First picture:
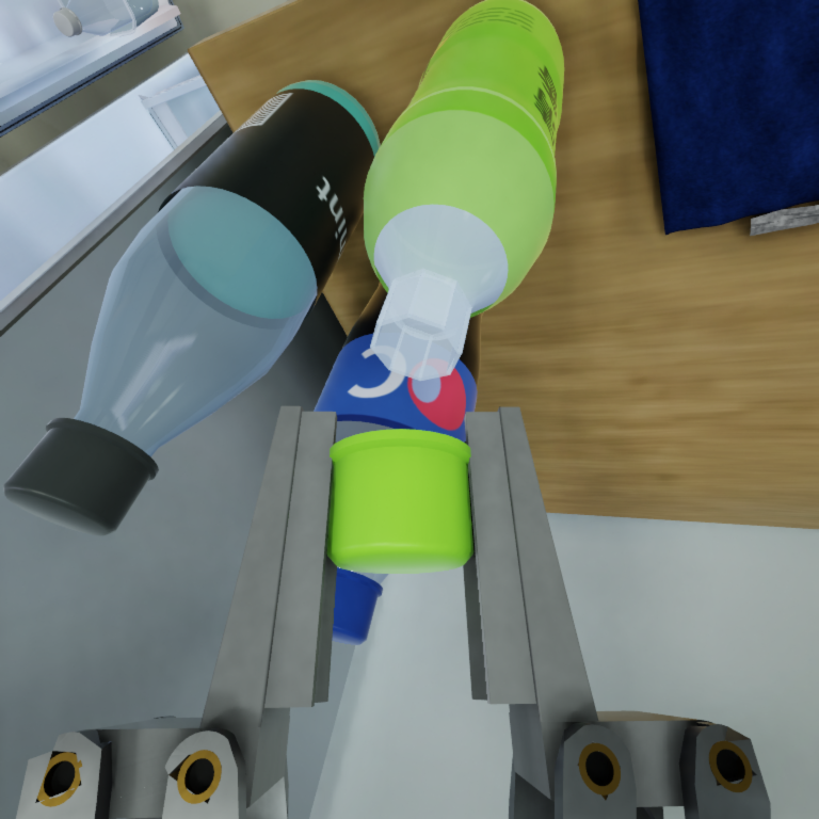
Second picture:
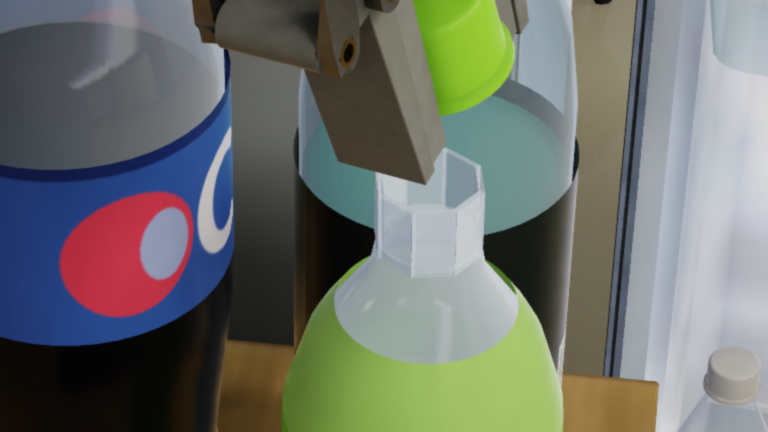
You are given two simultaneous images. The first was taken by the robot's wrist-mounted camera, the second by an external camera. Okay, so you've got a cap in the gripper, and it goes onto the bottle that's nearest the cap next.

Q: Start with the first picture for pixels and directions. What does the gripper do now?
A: Tilt the cap's rear end 15° left and 7° toward the camera, pivoting on its leading end. Move the cap 4 mm left and 5 mm away from the camera. Then slide it straight on.
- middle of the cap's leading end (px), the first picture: (400, 459)
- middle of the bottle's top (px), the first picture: (414, 350)
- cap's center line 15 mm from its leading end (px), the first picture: (400, 525)
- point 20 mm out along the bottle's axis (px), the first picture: (398, 404)
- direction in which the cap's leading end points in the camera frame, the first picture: [-0.01, -0.89, 0.46]
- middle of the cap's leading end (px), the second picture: (443, 64)
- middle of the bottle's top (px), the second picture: (430, 180)
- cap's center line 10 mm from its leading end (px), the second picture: (433, 32)
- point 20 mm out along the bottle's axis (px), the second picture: (432, 112)
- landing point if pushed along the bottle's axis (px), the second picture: (438, 197)
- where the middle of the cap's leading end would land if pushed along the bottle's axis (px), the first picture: (432, 341)
